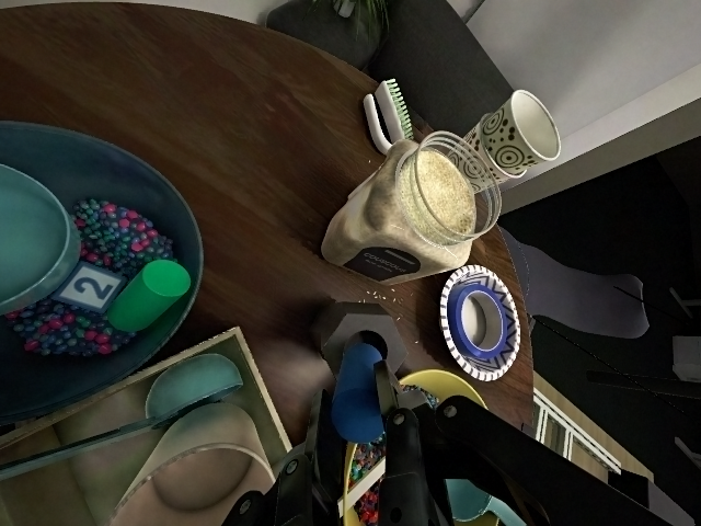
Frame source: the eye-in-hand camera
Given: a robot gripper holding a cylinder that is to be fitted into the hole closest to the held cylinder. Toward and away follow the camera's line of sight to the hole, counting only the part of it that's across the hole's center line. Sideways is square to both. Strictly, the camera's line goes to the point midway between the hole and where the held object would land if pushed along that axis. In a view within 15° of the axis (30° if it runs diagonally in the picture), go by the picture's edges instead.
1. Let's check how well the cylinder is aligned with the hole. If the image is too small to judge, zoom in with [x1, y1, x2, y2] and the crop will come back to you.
[310, 270, 460, 420]
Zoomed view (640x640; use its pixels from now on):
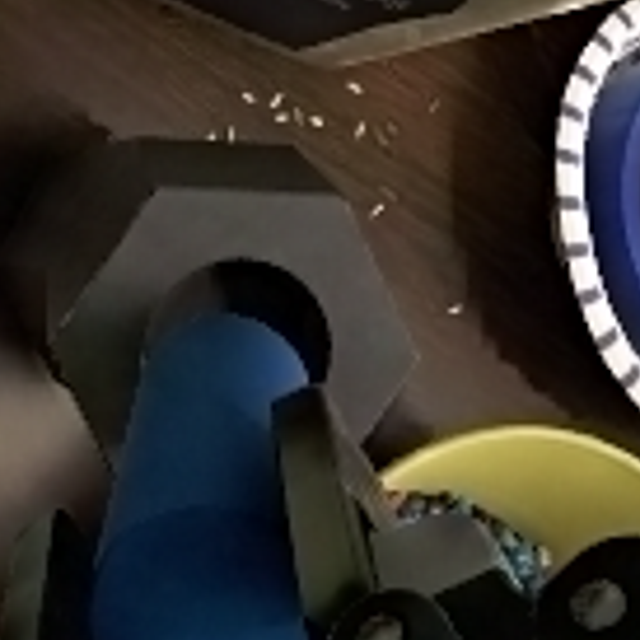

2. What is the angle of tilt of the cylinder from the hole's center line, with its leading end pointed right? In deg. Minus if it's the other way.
10

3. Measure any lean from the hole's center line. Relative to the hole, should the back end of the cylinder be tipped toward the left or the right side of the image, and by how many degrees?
Toward the right side, 10 degrees

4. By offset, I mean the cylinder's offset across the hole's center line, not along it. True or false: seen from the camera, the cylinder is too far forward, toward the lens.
False

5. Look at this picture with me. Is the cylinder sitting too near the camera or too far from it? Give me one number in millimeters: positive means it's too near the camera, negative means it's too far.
-2.7 mm

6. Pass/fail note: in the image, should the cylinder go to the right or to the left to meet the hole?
To the right

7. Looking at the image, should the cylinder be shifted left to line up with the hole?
No
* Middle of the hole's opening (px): [237, 353]
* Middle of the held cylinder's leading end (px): [224, 395]
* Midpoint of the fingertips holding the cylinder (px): [201, 514]
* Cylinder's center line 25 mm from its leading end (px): [218, 471]
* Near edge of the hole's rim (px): [203, 265]
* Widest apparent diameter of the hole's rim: 194 px
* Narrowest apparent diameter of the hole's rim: 183 px
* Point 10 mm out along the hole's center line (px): [247, 377]
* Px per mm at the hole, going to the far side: 5.4
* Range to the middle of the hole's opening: 20.5 cm
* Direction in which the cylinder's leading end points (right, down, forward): [0.08, -0.06, 0.99]
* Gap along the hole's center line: 7.4 mm
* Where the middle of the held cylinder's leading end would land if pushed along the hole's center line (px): [217, 377]
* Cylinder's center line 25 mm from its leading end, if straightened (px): [251, 471]
